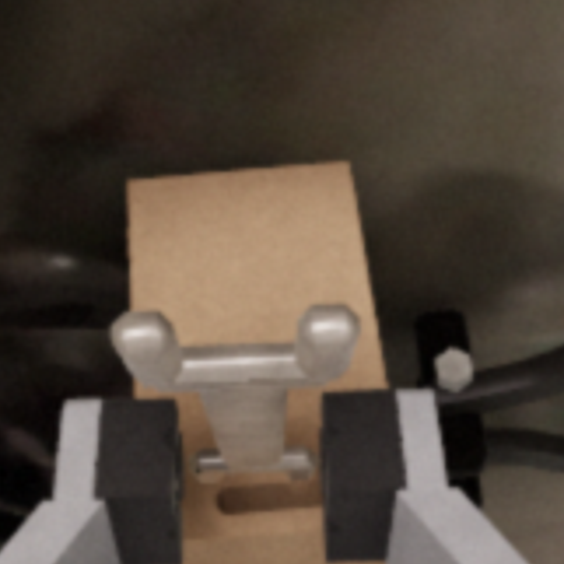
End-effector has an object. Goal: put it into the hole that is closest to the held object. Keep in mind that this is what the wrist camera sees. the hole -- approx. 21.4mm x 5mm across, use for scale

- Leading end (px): (254, 471)
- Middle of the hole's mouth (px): (279, 496)
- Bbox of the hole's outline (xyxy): [214, 476, 344, 516]
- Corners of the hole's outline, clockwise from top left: (214, 488), (341, 476), (344, 504), (216, 516)
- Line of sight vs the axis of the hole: 21 deg
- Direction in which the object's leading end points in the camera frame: [0.03, 0.21, 0.98]
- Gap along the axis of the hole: 1.1 mm
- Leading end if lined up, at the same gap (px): (279, 494)
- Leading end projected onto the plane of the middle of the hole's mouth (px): (254, 474)
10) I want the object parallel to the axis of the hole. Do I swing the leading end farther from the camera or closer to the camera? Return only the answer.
Closer
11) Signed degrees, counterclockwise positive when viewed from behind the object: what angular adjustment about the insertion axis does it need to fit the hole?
+4
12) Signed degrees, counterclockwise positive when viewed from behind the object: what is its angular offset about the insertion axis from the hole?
-4
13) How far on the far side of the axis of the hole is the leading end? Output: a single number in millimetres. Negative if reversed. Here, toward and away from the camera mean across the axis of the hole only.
4.1
